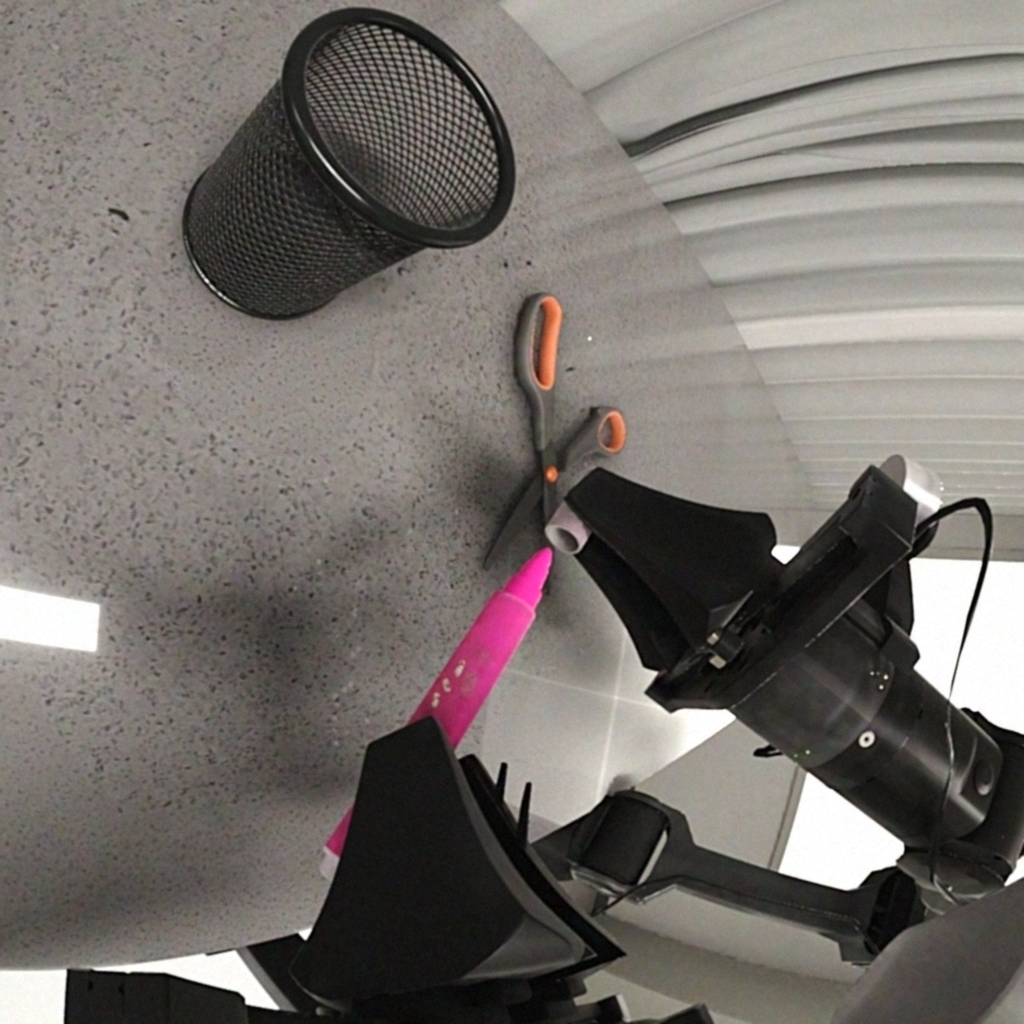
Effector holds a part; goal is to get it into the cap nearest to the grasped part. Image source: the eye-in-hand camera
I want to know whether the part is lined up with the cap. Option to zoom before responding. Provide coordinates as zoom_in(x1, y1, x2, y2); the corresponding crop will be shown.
zoom_in(480, 480, 620, 620)
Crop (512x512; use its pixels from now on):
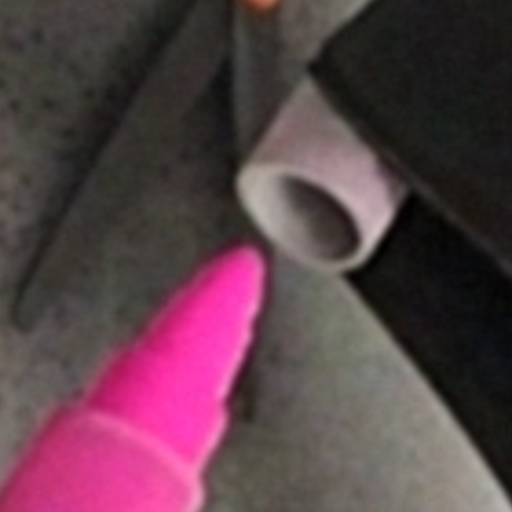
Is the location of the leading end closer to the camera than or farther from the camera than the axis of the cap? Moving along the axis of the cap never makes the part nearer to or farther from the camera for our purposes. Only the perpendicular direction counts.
Closer
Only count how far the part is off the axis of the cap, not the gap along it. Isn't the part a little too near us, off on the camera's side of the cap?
Yes
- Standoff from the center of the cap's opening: 10.7 mm
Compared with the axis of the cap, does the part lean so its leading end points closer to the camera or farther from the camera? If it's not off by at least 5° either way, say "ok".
ok
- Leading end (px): (250, 253)
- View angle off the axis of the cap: 57°
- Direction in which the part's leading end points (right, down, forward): [0.47, -0.68, 0.57]
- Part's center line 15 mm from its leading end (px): (177, 374)
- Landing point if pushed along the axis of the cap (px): (303, 174)
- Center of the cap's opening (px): (305, 217)
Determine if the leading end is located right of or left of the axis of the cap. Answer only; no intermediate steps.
Left
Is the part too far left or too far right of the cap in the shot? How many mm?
Left, 2.5 mm
